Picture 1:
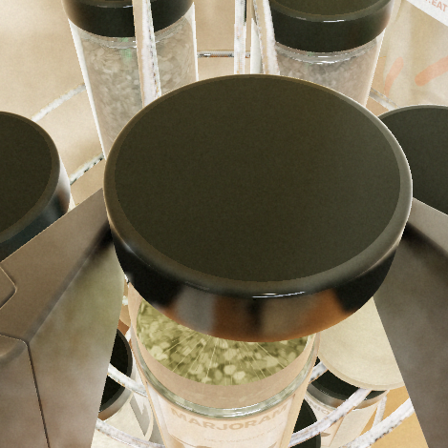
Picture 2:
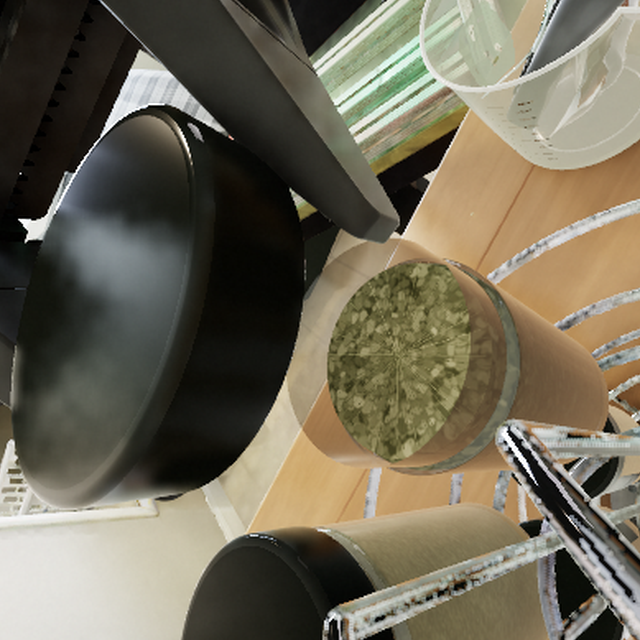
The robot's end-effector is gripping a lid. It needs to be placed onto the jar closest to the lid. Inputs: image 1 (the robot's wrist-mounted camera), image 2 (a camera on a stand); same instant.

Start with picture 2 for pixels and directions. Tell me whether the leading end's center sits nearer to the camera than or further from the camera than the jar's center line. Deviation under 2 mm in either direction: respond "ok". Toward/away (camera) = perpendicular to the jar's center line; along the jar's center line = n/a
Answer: Further
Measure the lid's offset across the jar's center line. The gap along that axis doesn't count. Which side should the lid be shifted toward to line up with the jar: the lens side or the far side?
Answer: the lens side
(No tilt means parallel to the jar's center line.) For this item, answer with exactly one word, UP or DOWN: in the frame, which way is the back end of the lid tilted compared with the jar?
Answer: DOWN
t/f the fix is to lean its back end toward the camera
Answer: false
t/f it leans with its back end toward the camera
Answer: true
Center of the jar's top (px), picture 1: (224, 313)
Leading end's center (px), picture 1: (251, 218)
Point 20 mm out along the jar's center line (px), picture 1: (223, 268)
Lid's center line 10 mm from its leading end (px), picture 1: (254, 175)
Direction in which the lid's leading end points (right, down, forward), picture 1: [0.03, 0.64, 0.77]
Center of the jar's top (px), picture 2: (397, 354)
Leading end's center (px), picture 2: (184, 308)
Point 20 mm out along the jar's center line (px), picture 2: (327, 333)
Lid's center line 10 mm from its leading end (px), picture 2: (105, 293)
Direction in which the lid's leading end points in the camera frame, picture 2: [0.62, 0.22, 0.75]
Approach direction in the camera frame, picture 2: [0.65, 0.28, 0.70]
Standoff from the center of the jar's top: 41.8 mm
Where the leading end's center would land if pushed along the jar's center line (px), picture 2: (374, 360)
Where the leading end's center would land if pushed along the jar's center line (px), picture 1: (246, 326)
